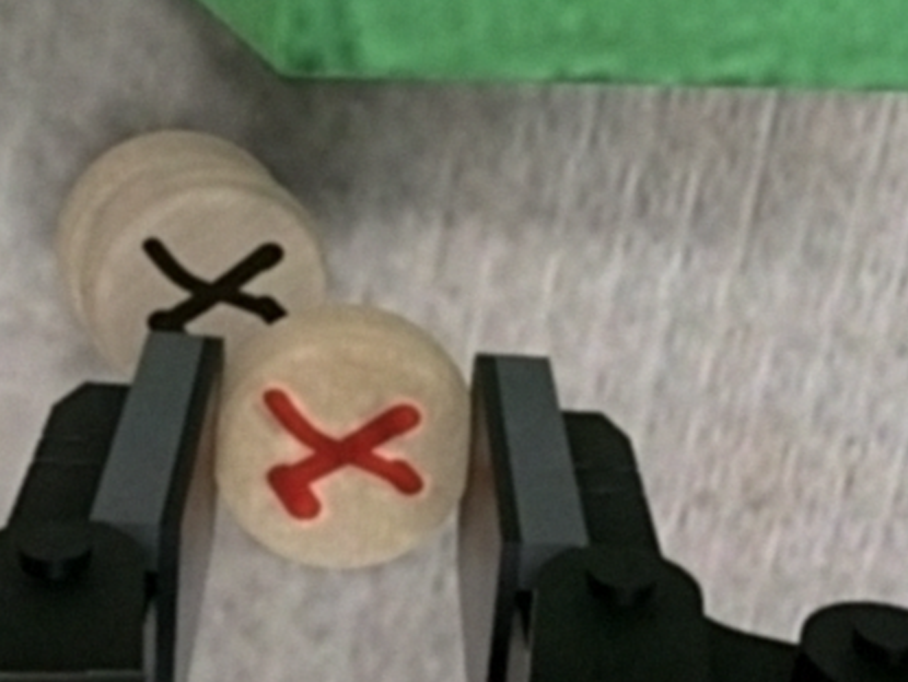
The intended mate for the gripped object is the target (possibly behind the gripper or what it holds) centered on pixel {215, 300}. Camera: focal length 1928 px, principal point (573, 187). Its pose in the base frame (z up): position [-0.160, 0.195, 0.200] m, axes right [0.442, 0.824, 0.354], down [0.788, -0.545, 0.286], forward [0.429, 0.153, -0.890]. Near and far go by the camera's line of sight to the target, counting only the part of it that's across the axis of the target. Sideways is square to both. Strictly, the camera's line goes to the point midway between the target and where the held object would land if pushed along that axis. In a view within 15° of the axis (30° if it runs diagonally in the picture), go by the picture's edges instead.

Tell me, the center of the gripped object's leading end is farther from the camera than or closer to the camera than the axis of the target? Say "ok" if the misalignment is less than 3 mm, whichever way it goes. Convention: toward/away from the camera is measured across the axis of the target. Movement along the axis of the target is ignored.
Farther

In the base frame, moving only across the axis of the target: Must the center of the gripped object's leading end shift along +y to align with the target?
No

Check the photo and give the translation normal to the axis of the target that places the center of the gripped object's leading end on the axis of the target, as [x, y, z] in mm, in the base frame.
[-11.3, -4.6, 0.0]

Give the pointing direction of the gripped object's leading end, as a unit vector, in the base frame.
[0.11, 0.25, -0.96]
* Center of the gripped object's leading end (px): (345, 411)
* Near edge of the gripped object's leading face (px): (288, 310)
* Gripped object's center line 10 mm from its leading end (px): (342, 459)
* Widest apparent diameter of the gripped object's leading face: 248 px
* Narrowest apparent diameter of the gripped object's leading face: 222 px
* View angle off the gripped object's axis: 26°
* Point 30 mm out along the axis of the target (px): (281, 418)
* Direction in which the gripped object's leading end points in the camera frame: [-0.09, -0.33, 0.94]
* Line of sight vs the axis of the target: 23°
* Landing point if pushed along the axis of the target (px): (311, 359)
